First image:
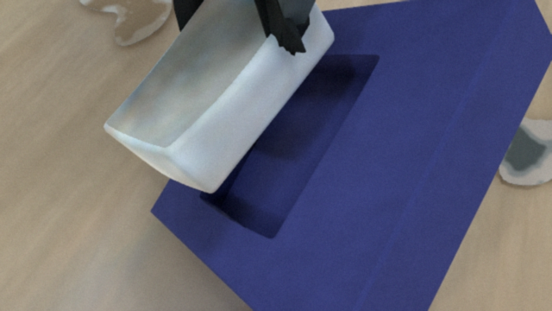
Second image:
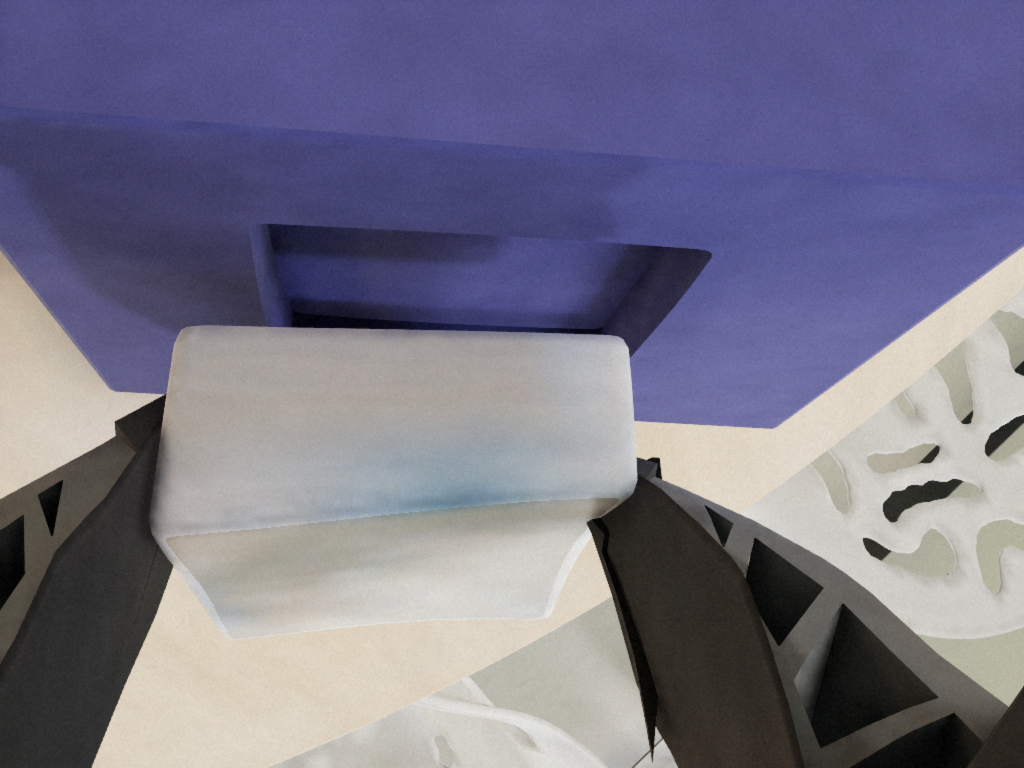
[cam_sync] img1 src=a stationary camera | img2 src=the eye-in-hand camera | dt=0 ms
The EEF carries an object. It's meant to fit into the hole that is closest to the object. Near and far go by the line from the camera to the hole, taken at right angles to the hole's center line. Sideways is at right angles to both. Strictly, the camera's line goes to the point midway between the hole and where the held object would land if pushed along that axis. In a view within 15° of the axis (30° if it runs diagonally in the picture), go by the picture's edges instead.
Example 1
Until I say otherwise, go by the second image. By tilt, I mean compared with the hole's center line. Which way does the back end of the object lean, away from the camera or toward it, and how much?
Toward the camera, 9 degrees.
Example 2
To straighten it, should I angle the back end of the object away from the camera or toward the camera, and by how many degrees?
Away from the camera, 9 degrees
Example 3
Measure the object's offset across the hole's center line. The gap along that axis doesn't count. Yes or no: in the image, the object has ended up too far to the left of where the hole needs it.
Yes
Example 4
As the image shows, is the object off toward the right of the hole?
No
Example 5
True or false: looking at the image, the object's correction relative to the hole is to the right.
True
